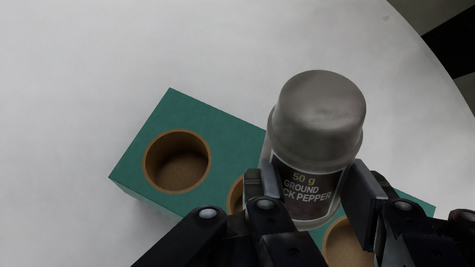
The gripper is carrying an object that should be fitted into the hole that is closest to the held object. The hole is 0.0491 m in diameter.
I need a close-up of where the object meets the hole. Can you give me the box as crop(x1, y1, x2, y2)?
crop(170, 17, 420, 267)
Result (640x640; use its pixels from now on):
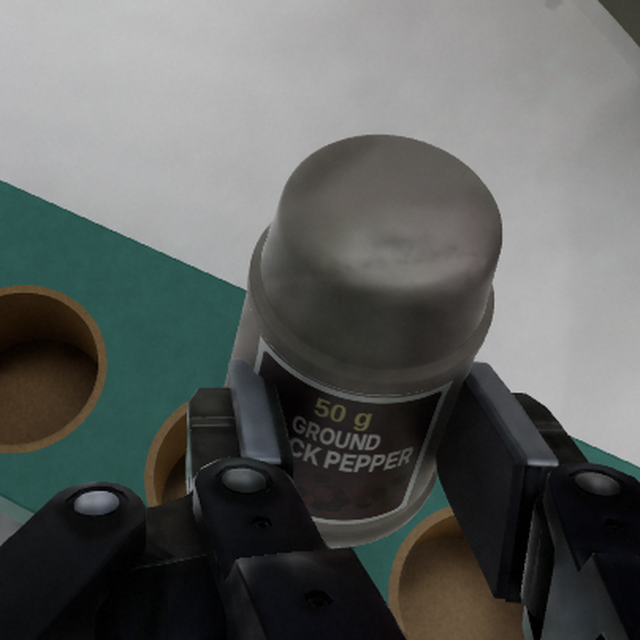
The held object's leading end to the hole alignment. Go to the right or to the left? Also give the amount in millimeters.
14.3 mm left
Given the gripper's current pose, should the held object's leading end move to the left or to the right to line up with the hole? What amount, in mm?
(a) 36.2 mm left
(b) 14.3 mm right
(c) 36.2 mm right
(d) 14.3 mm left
d
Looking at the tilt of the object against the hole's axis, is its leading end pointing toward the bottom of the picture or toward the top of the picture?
Down
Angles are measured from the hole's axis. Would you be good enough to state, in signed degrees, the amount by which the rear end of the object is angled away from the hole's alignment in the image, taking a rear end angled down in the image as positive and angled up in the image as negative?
-12°
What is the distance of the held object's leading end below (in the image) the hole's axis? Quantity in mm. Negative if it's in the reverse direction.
15.8
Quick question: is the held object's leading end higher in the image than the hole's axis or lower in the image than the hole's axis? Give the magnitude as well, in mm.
15.8 mm lower
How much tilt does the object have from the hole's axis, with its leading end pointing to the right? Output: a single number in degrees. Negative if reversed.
-4
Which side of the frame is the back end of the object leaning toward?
Right
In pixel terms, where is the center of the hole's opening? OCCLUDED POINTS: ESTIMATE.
(239, 477)
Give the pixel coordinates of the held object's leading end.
(322, 442)
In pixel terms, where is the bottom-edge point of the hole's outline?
(242, 565)
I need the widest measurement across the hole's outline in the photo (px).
174
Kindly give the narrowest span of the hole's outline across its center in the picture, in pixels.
168
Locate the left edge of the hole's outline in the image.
(153, 478)
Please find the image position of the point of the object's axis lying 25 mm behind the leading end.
(343, 373)
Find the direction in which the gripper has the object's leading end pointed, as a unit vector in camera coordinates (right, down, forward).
[-0.03, 0.60, 0.80]
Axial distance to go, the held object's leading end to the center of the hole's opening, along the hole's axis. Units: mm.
Hard to tell when looking along the axis: about 80 to 110 mm. A look from the side would settle it.
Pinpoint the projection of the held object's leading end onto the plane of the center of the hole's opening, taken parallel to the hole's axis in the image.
(293, 532)
